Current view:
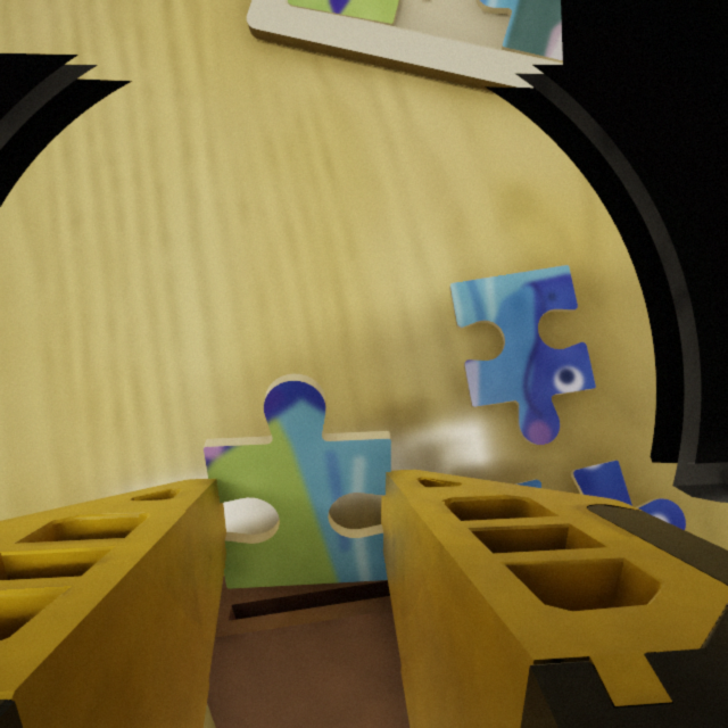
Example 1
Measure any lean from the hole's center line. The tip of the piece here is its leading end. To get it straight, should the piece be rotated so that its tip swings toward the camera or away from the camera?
Toward the camera

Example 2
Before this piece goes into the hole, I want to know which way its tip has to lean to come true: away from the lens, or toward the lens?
Toward the lens

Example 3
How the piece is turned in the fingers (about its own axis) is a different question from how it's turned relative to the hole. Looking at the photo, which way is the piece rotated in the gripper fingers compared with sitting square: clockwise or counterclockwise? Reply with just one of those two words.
clockwise

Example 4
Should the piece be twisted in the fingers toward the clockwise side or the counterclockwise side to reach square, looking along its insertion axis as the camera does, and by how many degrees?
the counterclockwise side, 2 degrees

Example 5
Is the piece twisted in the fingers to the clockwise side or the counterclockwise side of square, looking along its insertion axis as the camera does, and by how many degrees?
the clockwise side, 2 degrees

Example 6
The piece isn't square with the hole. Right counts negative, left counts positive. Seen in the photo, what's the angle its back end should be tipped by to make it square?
6°

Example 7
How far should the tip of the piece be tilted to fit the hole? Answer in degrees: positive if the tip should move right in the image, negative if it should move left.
+6°

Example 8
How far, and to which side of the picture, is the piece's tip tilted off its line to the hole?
6° to the left
